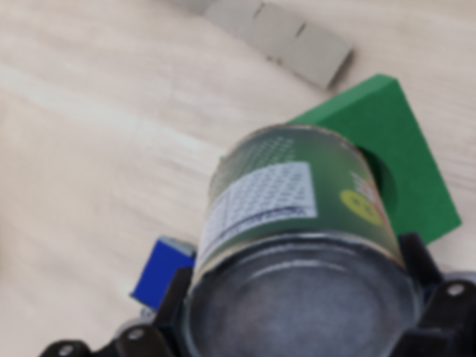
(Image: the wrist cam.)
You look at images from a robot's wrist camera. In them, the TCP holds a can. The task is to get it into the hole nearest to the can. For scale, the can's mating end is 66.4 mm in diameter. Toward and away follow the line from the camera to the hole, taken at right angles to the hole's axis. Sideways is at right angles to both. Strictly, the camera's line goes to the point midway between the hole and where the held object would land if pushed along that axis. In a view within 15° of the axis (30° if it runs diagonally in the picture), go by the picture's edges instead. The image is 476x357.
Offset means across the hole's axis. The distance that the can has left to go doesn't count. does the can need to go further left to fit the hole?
no
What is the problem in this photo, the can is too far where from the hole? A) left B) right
A
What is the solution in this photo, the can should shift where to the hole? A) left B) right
B
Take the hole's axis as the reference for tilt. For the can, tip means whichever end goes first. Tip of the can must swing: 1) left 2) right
1
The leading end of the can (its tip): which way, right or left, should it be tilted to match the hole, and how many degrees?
Left, 7°
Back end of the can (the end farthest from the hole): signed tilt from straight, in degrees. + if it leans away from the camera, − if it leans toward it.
10°
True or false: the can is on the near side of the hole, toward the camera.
True
